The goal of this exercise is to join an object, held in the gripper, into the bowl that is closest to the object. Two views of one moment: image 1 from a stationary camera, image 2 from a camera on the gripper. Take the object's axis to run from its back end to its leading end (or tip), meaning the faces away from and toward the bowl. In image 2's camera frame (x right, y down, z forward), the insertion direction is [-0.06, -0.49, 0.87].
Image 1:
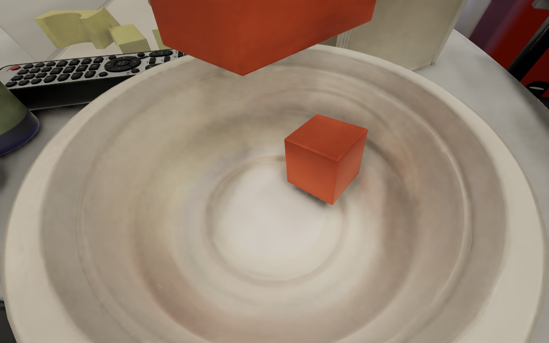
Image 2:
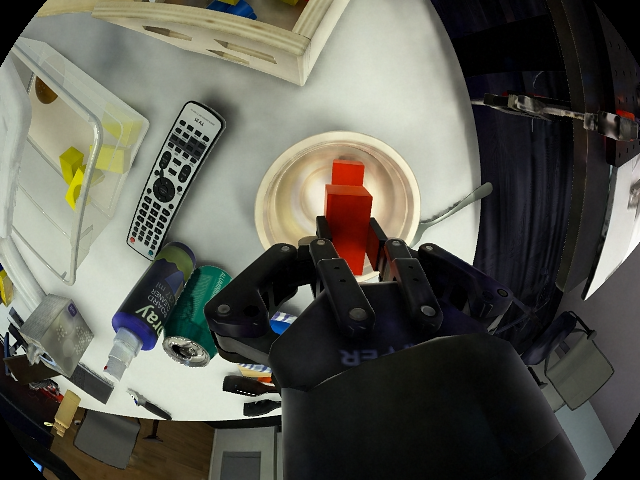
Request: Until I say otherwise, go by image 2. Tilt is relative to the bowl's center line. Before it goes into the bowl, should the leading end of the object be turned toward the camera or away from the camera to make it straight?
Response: toward

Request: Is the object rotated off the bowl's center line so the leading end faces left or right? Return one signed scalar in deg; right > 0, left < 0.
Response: 1

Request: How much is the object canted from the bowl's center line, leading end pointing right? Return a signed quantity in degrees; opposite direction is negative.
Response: 1

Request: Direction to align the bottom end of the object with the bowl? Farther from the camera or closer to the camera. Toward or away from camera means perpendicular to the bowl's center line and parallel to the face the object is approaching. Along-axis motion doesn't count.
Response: farther
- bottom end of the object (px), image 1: [281, 32]
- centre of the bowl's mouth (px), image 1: [271, 128]
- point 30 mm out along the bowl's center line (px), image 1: [269, 36]
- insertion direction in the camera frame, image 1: [0.01, 0.65, 0.76]
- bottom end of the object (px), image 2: [341, 222]
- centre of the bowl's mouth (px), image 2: [340, 219]
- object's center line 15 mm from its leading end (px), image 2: [344, 230]
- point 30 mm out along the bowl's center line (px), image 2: [345, 235]
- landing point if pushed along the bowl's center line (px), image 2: [337, 209]
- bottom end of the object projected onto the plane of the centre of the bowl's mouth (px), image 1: [280, 111]

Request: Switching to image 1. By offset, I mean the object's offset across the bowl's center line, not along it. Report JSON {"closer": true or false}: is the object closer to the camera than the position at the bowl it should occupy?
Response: {"closer": false}

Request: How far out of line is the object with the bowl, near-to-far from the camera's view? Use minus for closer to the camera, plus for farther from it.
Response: +9.8 mm
